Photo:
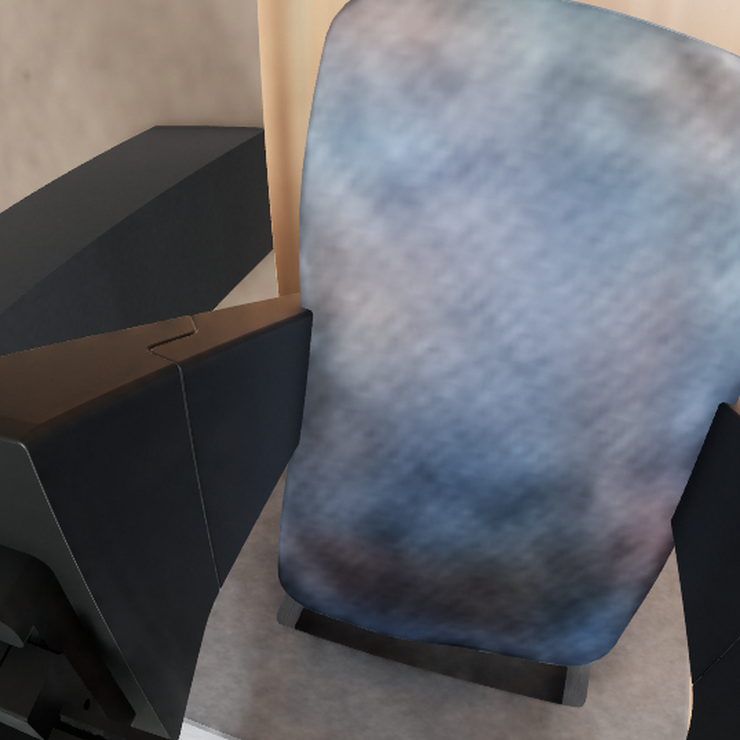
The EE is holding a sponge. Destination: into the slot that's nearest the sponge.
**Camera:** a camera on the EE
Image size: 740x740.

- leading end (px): (446, 603)
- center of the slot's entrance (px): (443, 614)
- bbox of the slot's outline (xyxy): [272, 524, 597, 711]
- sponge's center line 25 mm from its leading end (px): (472, 509)
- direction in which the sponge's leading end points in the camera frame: [-0.15, 0.81, 0.57]
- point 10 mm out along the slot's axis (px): (451, 589)
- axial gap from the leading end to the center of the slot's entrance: 4.8 mm
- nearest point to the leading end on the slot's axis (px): (447, 603)
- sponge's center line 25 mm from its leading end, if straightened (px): (468, 529)
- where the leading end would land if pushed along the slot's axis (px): (443, 615)
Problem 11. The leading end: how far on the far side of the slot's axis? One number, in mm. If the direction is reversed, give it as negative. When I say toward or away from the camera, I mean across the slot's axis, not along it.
-0.1
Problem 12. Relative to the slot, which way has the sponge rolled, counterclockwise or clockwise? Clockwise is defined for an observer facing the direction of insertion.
counterclockwise
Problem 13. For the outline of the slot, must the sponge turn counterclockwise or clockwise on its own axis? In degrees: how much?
5 degrees clockwise
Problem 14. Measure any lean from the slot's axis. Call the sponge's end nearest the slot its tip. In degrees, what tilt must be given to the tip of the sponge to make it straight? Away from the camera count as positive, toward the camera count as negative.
+13°
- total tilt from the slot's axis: 13 degrees
